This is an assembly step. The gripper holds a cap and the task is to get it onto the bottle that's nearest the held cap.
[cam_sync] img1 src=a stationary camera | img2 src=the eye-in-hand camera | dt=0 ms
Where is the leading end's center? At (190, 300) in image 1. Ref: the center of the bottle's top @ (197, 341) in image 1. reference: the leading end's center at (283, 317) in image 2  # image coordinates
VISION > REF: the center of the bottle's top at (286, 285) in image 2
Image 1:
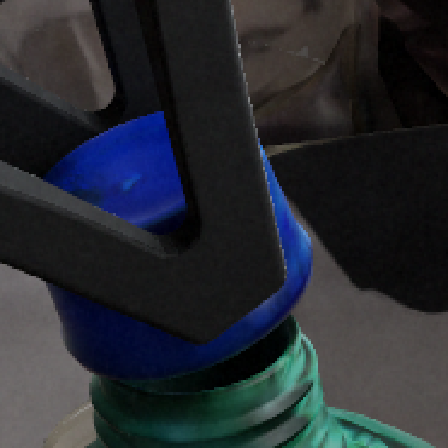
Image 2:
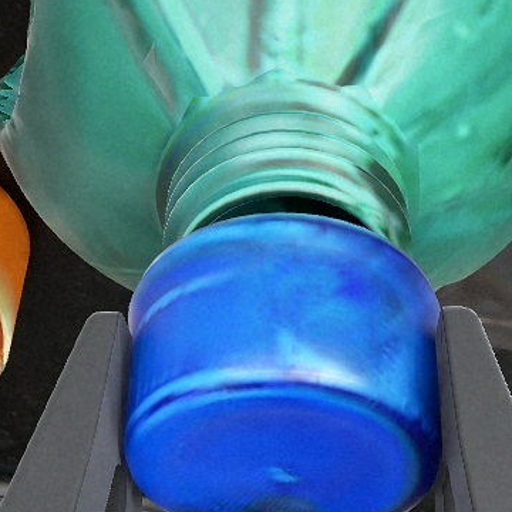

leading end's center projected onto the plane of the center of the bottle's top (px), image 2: (283, 285)

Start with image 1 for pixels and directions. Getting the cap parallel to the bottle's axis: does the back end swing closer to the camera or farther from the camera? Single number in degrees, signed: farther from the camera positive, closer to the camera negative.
1
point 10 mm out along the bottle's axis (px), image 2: (287, 340)
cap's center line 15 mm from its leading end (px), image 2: (282, 429)
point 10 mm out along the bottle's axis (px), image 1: (187, 276)
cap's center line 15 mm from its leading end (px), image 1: (151, 208)

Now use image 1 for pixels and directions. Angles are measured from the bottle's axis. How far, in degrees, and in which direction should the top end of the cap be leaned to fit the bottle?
12° to the right

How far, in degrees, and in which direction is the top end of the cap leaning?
12° to the left
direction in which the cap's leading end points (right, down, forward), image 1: [0.35, 0.80, 0.49]
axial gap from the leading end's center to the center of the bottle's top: 6.0 mm
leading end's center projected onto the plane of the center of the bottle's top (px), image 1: (197, 339)

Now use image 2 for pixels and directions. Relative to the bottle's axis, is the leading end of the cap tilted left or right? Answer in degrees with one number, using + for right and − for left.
1
